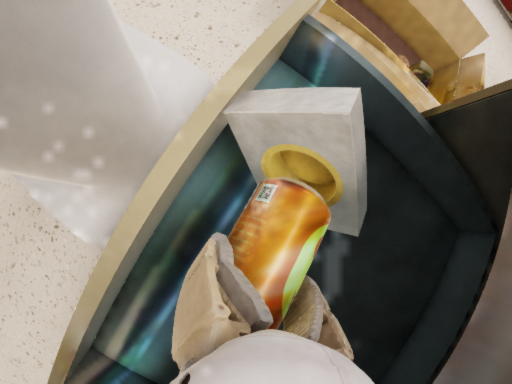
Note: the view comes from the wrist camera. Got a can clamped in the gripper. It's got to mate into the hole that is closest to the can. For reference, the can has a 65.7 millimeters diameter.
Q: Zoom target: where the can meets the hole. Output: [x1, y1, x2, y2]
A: [190, 120, 400, 330]
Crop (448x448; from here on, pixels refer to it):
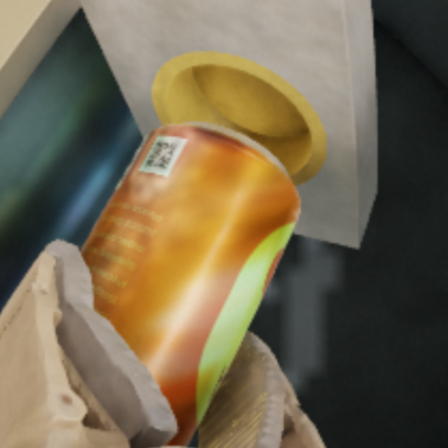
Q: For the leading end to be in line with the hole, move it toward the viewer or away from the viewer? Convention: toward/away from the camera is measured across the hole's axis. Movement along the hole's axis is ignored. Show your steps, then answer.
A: Leading end at (230, 158), hole at (235, 126)
Gap along the axis ≈ 20.0 mm
Pushed straight in, it lands at (249, 122)
Its miss has a component of 10.9 px toward the viewer
Scale that way ≈ 1.47 px/mm
Offset = 10.9 / 1.47 = 7.4 mm
=> Away
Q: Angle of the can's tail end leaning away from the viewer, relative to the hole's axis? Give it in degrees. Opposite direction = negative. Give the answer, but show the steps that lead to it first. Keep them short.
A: If it were straight, the can would be seen about 56° from end-on
It's seen about 67° from end-on
Its tail end leans 67 - 56 = 11° away from the viewer, so its leading end points toward the viewer
=> +11
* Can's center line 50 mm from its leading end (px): (172, 273)
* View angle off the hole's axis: 53°
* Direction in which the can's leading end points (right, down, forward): [0.47, -0.82, 0.32]
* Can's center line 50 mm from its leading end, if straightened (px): (172, 265)
